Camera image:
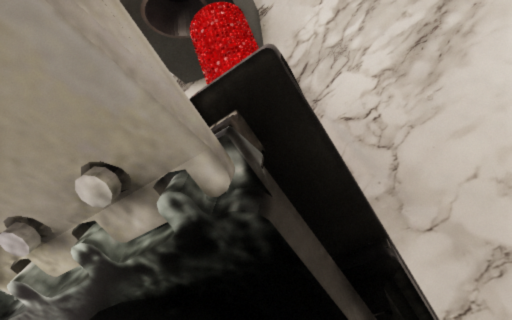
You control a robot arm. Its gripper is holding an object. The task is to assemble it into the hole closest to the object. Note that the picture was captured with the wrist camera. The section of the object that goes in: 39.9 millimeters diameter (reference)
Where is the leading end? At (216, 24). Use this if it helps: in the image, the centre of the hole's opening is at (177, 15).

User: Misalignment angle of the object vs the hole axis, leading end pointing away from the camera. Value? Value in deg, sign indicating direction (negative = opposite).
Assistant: 6

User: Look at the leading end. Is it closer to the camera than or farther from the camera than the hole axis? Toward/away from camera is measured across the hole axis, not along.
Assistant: Closer

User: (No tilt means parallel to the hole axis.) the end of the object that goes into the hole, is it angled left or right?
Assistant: left

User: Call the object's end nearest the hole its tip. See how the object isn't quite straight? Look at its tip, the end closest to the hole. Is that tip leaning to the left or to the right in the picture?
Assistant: Left

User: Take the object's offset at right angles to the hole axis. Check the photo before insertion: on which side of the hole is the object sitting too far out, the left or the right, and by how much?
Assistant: The right, 26.2 mm

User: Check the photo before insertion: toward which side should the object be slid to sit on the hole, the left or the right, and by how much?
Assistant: The left, 26.2 mm

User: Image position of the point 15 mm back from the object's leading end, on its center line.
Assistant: (223, 41)

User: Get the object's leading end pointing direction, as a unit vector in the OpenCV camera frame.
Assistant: [-0.34, -0.90, 0.29]

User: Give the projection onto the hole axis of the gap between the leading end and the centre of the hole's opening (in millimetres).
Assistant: 11.9

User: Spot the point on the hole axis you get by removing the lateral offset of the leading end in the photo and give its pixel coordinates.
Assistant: (178, 30)

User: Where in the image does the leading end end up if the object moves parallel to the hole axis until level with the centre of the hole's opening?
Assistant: (215, 10)

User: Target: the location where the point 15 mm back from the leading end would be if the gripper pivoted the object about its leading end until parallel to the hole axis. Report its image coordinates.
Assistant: (218, 43)

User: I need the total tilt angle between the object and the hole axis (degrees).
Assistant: 13
